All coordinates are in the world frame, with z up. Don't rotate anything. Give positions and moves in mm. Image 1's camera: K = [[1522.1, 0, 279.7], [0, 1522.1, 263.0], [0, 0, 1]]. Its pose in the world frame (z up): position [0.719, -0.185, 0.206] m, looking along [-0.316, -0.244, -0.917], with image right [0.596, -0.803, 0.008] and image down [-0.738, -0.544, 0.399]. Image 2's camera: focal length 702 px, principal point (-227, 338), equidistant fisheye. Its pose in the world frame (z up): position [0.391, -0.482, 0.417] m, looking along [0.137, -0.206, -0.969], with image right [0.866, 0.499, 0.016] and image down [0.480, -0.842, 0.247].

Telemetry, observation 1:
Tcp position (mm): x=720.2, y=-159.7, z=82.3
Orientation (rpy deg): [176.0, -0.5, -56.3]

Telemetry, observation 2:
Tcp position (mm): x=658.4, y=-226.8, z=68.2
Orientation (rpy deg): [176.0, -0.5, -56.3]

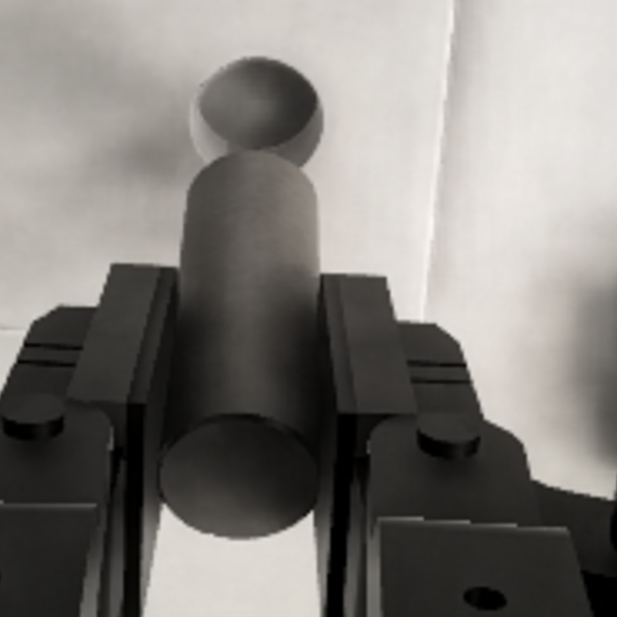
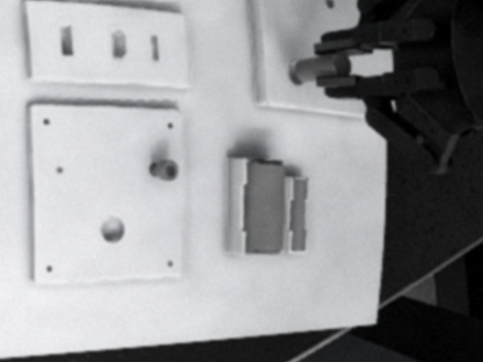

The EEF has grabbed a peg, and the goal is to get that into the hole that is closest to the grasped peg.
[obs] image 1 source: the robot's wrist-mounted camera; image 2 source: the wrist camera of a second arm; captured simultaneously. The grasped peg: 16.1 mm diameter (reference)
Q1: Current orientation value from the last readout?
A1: [176.0, -0.5, -56.3]

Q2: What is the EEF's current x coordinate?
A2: 658.4 mm

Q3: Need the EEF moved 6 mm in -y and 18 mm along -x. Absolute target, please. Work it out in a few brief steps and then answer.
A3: Now at x=658.4, y=-226.8, z=68.2
Move by x=-18.0, y=-6.0, z=0.0
x: 658.4 - 18.0 = 640.4
y: -226.8 - 6.0 = -232.8
z: 68.2 + 0.0 = 68.2
Answer: x=640.4, y=-232.8, z=68.2

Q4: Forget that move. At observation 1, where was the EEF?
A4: x=720.2, y=-159.7, z=82.3
